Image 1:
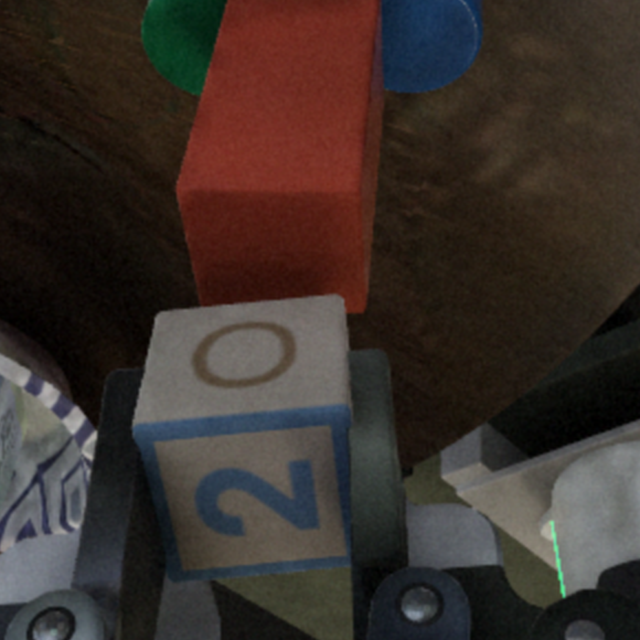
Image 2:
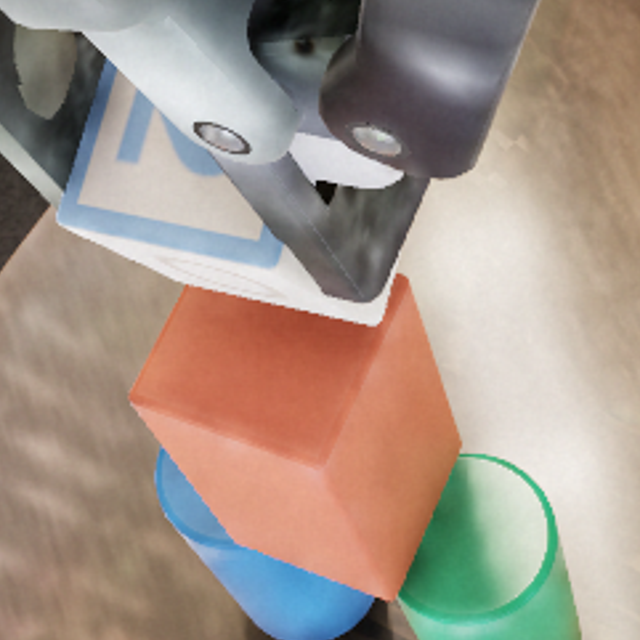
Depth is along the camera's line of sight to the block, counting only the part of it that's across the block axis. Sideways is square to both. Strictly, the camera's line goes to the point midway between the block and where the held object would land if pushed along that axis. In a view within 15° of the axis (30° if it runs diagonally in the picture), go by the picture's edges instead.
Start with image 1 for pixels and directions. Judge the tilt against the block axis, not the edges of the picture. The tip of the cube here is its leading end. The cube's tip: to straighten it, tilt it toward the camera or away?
Toward, by 18°.

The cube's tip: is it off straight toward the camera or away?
Away, by 18°.

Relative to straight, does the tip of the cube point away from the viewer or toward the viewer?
away

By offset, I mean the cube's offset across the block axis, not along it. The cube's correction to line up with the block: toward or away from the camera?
Toward

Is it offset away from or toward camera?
Away

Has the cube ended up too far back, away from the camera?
Yes

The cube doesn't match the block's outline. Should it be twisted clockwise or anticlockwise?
clockwise

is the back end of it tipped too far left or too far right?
right

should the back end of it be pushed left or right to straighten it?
left
